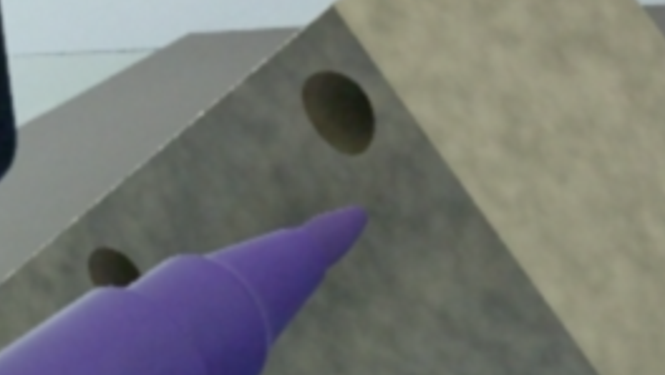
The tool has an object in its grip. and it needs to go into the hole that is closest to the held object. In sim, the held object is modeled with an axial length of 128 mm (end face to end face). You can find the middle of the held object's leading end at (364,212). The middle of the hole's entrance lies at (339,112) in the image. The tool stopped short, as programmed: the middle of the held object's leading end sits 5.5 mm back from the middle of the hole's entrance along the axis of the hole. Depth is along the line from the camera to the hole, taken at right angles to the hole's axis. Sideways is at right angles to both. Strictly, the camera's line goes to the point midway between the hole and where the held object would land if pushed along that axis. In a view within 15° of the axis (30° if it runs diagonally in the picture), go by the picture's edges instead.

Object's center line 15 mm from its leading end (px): (250,292)
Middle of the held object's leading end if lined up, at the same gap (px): (301,137)
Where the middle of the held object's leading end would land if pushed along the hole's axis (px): (401,186)
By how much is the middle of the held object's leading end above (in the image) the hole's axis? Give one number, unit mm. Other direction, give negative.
-8.8
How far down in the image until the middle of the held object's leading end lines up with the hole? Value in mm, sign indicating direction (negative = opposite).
-8.8
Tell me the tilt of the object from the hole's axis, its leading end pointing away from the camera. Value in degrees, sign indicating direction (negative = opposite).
-3.8
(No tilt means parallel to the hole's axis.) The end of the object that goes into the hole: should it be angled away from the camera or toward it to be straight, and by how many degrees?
Away from the camera, 3.8°
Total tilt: 3.8°
